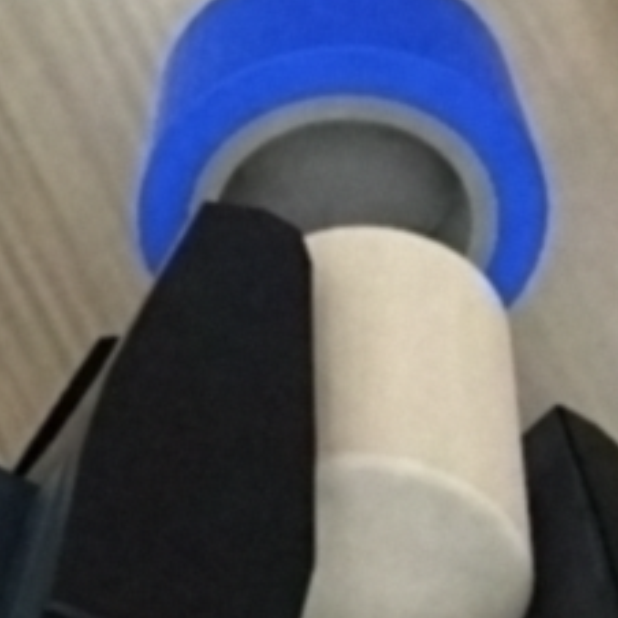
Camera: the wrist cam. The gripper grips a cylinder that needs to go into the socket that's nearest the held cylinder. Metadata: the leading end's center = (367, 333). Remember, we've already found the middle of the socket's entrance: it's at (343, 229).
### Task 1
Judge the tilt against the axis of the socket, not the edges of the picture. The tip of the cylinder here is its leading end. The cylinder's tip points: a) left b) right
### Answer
b

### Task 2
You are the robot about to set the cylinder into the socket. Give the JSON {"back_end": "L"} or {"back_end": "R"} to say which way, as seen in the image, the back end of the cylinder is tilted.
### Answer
{"back_end": "L"}

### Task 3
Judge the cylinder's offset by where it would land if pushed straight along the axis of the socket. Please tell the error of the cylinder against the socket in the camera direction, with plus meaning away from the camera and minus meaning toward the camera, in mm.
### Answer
-3.5 mm

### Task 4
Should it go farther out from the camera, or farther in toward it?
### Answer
Farther out from the camera, 3.5 mm.

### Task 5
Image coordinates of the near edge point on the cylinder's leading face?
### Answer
(358, 221)

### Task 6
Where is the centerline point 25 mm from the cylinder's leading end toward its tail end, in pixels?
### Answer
(358, 539)

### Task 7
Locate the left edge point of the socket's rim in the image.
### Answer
(214, 239)

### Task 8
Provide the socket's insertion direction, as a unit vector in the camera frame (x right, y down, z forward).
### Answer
[-0.01, -0.46, 0.89]

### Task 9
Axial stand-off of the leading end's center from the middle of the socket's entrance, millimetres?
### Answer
22.8 mm

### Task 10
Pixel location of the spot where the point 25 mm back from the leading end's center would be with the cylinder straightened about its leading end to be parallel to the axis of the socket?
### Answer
(386, 534)

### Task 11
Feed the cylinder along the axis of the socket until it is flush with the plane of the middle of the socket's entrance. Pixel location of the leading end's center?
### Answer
(356, 204)
